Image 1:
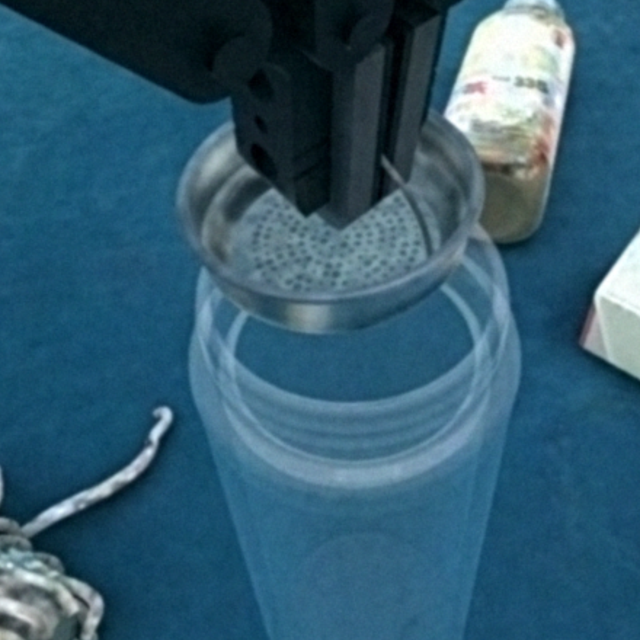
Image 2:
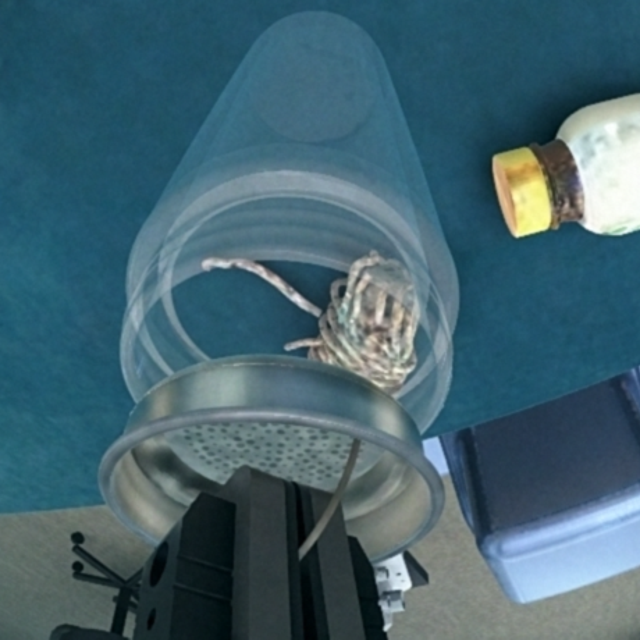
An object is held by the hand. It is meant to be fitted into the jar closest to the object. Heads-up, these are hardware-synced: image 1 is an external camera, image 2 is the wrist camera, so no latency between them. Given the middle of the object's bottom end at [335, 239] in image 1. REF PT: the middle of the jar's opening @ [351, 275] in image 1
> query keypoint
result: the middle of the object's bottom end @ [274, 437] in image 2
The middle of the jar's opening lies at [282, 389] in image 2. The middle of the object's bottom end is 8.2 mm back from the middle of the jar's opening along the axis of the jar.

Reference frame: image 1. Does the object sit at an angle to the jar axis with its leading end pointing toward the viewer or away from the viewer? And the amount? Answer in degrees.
1 deg away
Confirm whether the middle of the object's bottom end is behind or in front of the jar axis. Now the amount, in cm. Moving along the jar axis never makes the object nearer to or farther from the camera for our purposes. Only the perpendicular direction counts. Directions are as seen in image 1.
0.18 cm behind
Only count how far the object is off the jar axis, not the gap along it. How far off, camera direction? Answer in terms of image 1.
1.8 mm too far from the camera.
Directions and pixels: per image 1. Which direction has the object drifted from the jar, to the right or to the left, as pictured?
It has drifted to the left.
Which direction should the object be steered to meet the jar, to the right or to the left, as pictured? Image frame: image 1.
It should be steered to the right.
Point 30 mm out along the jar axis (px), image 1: [346, 153]
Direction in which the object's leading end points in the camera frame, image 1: [0.07, 0.71, 0.70]
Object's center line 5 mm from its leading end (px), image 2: [272, 462]
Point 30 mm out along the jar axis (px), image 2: [268, 547]
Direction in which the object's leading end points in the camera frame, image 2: [-0.01, -0.56, 0.83]
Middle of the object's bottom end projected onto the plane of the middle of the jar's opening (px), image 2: [278, 400]
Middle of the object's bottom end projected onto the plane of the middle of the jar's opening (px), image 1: [337, 269]
